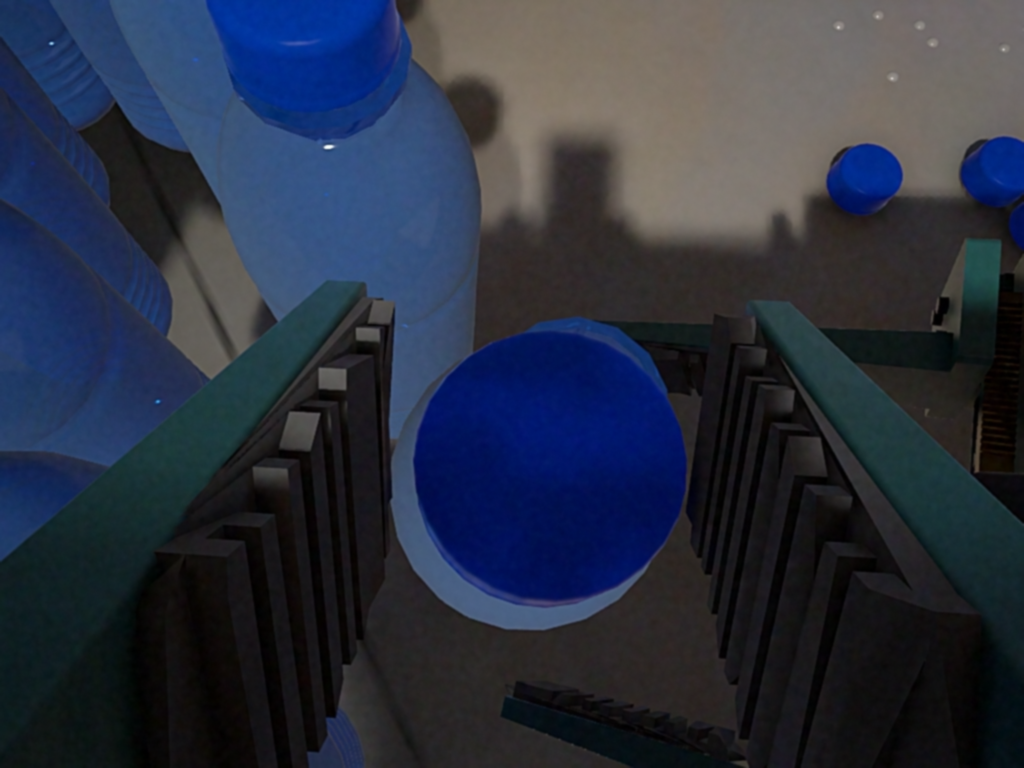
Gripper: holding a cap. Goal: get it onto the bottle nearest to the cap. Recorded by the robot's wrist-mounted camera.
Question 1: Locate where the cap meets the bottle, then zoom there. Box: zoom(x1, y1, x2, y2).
zoom(250, 190, 810, 750)
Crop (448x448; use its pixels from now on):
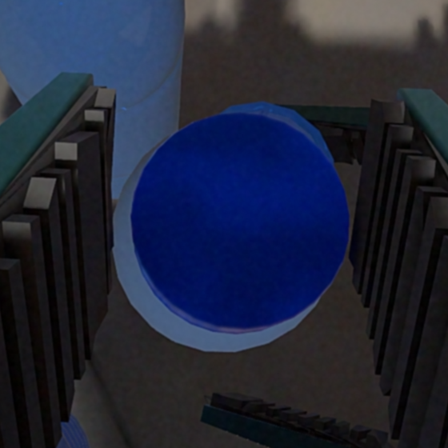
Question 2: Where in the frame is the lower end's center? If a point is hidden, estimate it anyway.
[233, 230]
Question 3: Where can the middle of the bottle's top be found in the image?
[261, 171]
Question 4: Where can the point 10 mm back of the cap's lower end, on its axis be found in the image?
[239, 218]
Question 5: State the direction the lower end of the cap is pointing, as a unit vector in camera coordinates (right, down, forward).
[-0.05, 0.29, 0.96]
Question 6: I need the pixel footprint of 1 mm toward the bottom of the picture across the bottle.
6.0
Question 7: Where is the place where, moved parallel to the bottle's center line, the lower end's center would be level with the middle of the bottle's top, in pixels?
[229, 236]
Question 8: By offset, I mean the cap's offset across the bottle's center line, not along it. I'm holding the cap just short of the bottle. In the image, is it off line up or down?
down
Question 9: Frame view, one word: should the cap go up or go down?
up
